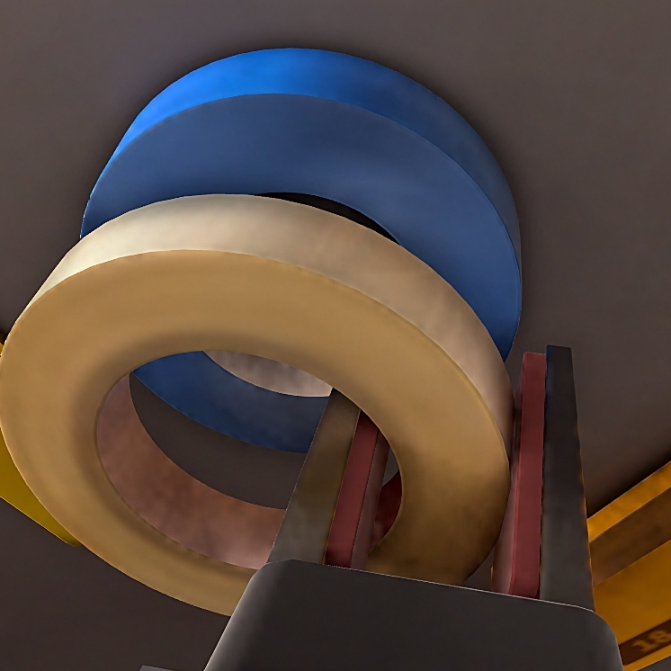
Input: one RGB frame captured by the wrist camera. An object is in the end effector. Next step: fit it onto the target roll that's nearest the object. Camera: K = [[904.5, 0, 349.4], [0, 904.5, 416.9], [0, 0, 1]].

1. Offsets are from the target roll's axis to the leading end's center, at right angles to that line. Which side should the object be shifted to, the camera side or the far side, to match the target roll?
The camera side, 5 mm.

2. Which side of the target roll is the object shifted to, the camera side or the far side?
The far side, 5 mm.

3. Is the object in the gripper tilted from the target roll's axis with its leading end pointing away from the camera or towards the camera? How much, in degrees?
away, 1 degree

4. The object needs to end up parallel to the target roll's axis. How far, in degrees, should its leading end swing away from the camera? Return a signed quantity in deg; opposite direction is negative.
-1

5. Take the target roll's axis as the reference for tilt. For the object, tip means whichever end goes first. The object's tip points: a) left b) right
b

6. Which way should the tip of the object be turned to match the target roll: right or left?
Left

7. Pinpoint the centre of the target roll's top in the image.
(297, 305)

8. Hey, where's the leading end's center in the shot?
(269, 411)

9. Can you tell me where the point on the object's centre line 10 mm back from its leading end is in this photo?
(252, 458)

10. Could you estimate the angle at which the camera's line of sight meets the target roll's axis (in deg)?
39 degrees

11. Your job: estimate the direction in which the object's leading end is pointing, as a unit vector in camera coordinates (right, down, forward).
[0.17, -0.67, 0.72]

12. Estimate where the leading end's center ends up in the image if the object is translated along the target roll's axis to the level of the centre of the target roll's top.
(290, 327)
